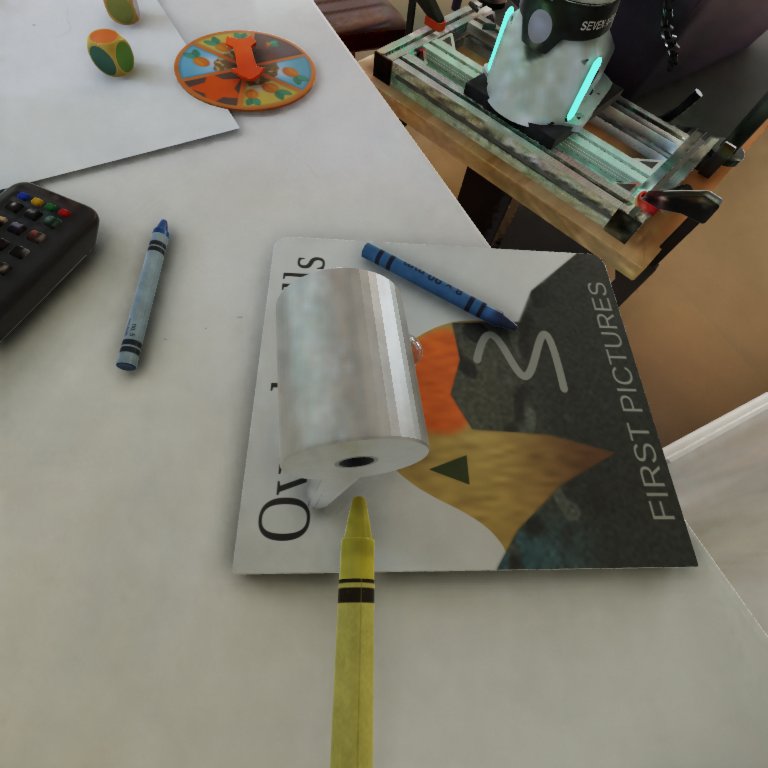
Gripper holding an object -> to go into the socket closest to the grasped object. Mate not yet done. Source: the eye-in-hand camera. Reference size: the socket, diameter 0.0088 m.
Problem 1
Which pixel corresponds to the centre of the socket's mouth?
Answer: [356, 462]
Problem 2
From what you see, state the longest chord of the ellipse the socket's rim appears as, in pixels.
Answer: 36
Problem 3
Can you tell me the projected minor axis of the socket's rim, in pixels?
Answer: 9
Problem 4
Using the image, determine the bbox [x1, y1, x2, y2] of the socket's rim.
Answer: [338, 457, 374, 466]
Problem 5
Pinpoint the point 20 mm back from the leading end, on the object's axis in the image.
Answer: [356, 586]
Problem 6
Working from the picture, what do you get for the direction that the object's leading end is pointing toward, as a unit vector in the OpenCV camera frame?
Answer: [0.00, -0.86, 0.51]
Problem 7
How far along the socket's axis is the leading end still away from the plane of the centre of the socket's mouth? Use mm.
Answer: 7 mm
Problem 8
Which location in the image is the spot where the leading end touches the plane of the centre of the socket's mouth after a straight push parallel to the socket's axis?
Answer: [356, 466]
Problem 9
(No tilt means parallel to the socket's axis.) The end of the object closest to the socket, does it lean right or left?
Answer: It leans right.
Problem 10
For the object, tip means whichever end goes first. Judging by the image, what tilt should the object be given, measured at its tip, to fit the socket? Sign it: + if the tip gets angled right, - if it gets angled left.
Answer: -8°
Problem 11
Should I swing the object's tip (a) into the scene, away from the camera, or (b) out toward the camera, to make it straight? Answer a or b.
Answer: b
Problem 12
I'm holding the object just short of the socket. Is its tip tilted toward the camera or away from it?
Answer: Away from the camera.
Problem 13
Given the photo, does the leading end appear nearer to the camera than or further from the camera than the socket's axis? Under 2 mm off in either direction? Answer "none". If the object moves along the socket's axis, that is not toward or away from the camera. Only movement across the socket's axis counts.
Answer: Further
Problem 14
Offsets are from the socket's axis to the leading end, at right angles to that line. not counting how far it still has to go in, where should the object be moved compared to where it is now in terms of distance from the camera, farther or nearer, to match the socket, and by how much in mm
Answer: nearer, 4 mm
